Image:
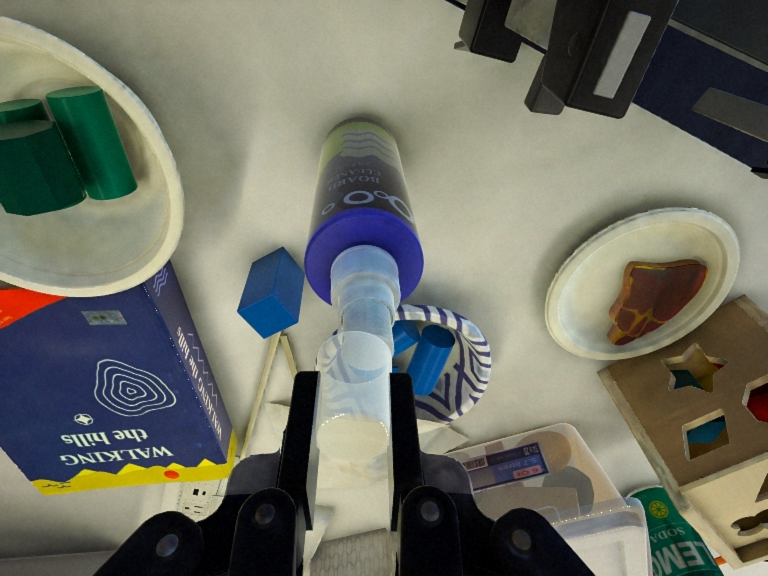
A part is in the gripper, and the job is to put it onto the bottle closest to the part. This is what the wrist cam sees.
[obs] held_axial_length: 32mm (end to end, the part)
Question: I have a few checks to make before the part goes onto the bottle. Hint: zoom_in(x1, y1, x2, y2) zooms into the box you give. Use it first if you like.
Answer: zoom_in(290, 330, 450, 490)
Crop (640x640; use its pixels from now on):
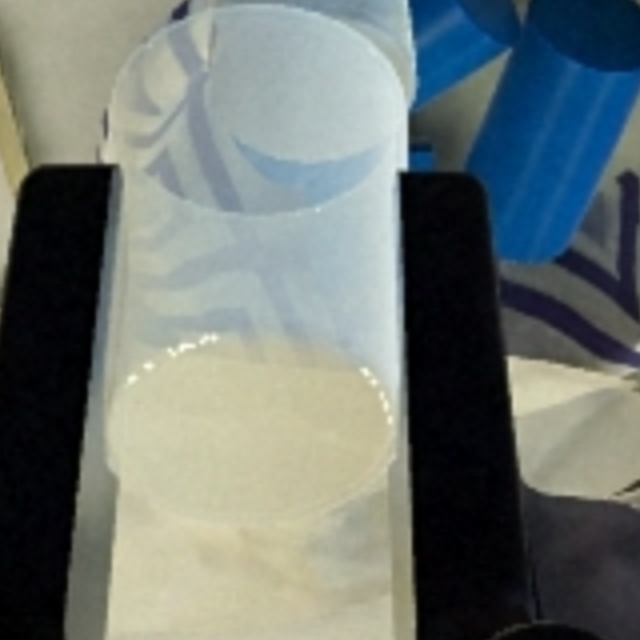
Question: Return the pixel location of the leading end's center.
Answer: [258, 116]
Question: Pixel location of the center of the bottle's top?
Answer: [314, 93]
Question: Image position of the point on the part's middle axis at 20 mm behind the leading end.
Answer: [253, 304]
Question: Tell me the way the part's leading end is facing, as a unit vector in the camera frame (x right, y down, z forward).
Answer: [-0.04, -0.57, 0.82]
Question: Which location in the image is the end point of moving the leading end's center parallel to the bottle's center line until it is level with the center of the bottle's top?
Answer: [258, 106]
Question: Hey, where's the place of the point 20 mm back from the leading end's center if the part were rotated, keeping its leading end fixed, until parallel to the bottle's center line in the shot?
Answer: [259, 309]
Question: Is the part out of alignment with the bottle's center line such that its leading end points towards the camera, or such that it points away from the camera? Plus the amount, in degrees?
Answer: 1.6° away
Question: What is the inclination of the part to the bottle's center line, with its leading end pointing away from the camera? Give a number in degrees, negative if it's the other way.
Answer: 1.6
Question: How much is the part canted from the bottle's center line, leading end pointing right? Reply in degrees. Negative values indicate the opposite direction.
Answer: 1.1
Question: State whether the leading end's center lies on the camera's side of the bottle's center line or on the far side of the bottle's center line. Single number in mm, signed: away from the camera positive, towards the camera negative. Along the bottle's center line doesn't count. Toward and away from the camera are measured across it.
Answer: 1.4
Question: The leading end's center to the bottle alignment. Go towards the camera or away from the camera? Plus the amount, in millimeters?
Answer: 1.4 mm towards
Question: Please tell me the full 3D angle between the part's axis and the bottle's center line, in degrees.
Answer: 2.0
